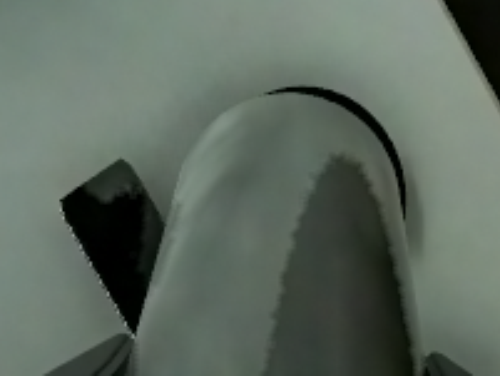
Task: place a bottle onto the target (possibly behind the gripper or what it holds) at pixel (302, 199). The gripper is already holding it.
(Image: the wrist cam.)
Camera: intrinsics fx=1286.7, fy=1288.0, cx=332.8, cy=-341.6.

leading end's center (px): (287, 205)
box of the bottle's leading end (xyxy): [175, 92, 399, 318]
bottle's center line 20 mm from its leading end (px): (283, 270)
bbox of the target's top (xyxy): [197, 87, 404, 316]
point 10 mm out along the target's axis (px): (316, 204)
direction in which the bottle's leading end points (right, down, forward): [-0.01, 0.01, 1.00]
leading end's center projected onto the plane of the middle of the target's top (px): (272, 199)
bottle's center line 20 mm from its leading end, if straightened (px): (315, 217)

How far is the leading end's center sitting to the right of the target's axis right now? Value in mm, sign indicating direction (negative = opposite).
-4.8

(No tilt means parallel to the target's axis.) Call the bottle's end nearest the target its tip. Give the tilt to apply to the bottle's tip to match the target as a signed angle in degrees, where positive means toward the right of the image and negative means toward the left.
-10.9°

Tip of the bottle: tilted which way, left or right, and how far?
10.9° to the right

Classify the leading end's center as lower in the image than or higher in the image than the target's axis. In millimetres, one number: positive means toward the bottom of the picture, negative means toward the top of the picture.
-0.1

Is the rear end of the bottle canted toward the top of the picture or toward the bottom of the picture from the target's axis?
down

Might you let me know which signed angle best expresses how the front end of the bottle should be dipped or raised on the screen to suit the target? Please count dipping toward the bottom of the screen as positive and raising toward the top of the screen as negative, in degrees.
+18.3°
